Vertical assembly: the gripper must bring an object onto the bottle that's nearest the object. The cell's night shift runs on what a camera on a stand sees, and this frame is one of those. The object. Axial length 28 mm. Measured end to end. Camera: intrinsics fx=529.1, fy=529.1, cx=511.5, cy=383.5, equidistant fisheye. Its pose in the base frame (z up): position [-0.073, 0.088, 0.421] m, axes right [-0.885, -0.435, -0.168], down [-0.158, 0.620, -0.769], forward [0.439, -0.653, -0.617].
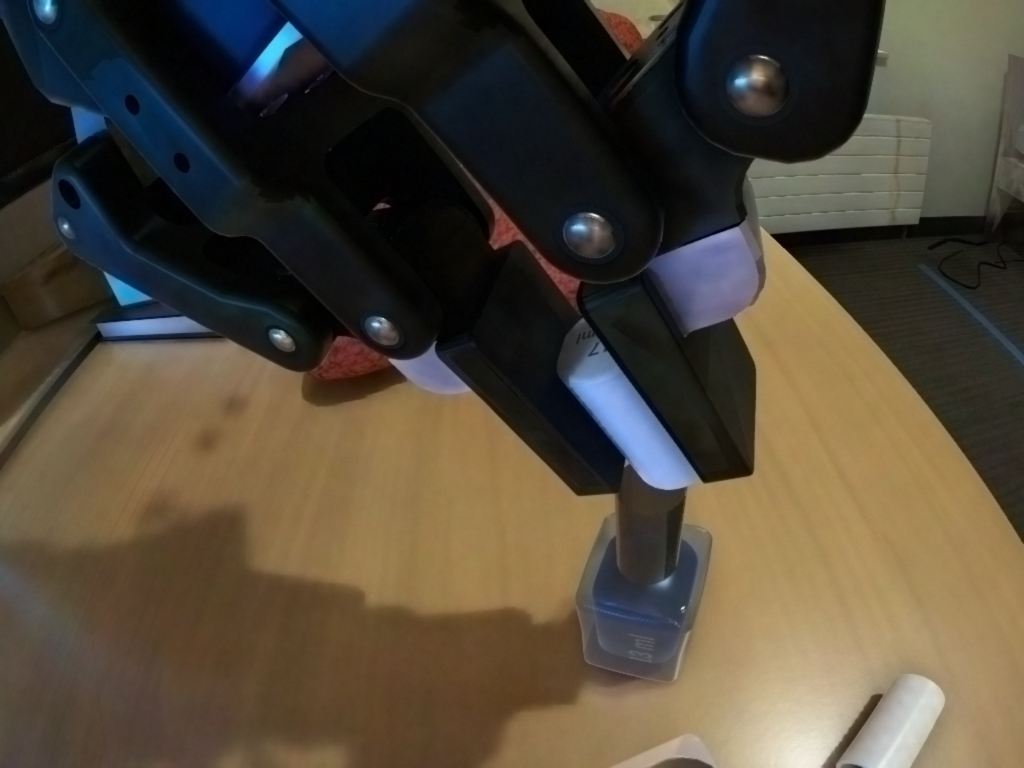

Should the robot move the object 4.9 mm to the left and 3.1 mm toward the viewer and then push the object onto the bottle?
No. Swing the object's rear end 25 degrees to the right and 7 degrees away from the viewer, pivoting on its bottom. Then make that move, and push it straight on.
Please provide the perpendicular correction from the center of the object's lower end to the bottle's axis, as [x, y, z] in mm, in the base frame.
[4.2, 4.0, 0.0]
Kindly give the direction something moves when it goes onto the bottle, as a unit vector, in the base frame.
[0.00, 0.00, -1.00]
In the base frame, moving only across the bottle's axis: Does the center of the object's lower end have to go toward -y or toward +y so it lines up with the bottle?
+y
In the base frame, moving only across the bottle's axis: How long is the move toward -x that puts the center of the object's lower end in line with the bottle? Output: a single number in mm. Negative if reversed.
-4.2
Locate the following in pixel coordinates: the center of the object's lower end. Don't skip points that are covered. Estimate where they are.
(680, 446)
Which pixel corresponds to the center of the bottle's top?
(650, 485)
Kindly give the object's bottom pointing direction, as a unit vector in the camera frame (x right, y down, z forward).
[0.59, 0.63, 0.51]
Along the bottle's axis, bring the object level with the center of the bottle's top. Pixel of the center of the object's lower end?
(678, 473)
